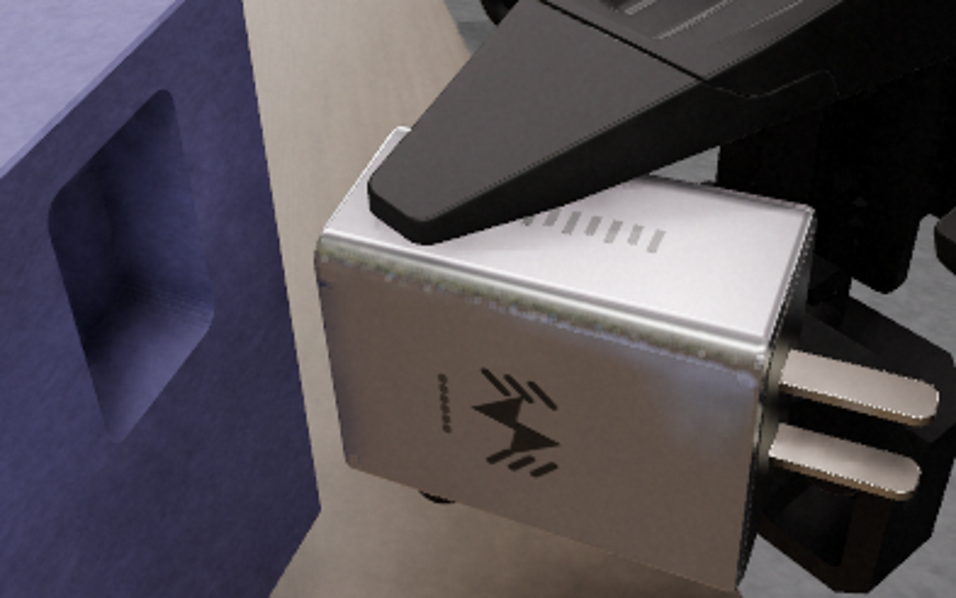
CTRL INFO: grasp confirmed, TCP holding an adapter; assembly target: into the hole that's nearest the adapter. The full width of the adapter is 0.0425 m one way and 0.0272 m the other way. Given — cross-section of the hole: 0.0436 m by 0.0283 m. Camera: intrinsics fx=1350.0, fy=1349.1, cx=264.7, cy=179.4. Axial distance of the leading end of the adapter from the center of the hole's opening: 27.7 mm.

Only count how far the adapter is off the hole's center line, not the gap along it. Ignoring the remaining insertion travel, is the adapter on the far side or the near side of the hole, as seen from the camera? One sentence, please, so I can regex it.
It is on the far side.

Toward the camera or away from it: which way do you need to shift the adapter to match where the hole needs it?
Toward

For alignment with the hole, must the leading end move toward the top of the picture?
no
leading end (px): [371, 299]
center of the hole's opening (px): [140, 270]
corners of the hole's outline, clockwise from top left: [169, 78], [217, 318], [113, 453], [41, 208]
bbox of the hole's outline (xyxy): [41, 78, 217, 453]
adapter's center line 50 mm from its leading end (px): [760, 402]
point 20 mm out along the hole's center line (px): [271, 308]
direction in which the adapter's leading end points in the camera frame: [-0.87, -0.20, 0.45]
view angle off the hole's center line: 59 degrees
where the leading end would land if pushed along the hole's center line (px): [195, 250]
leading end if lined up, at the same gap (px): [325, 324]
